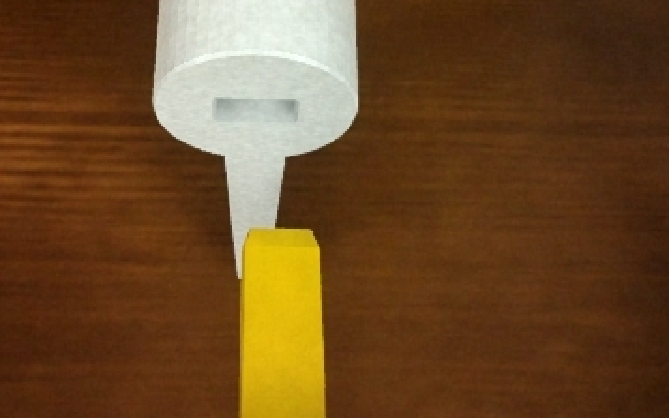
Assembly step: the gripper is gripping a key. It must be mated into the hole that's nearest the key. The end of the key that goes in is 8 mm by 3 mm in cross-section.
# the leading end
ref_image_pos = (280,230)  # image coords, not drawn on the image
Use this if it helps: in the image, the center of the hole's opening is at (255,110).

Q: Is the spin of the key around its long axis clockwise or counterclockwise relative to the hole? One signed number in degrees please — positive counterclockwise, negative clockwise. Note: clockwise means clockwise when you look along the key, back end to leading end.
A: -3
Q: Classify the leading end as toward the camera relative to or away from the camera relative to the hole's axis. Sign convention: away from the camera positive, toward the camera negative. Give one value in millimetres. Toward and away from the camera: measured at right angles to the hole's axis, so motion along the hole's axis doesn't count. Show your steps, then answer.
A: Leading end at (280,230), hole at (255,110)
Gap along the axis ≈ 19.0 mm
Pushed straight in, it lands at (281,78)
Its miss has a component of 32.9 px toward the camera
Scale that way ≈ 4.47 px/mm
Offset = 32.9 / 4.47 = 7.4 mm
Answer: -7.4
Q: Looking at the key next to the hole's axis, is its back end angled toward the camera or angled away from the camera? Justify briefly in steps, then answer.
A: If it were straight, the key would be seen about 65° from end-on
It's seen about 56° from end-on
Its back end leans 65 - 56 = 9° toward the camera, so its leading end points away from the camera
Answer: Toward
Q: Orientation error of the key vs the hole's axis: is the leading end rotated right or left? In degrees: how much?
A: 1° left
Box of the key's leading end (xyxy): [245, 223, 314, 237]
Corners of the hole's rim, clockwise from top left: (211,98), (299,100), (297,122), (212,121)
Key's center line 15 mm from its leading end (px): (281,358)
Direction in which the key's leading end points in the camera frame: [-0.03, -0.77, 0.64]
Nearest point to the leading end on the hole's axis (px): (252,257)
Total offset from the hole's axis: 7.9 mm
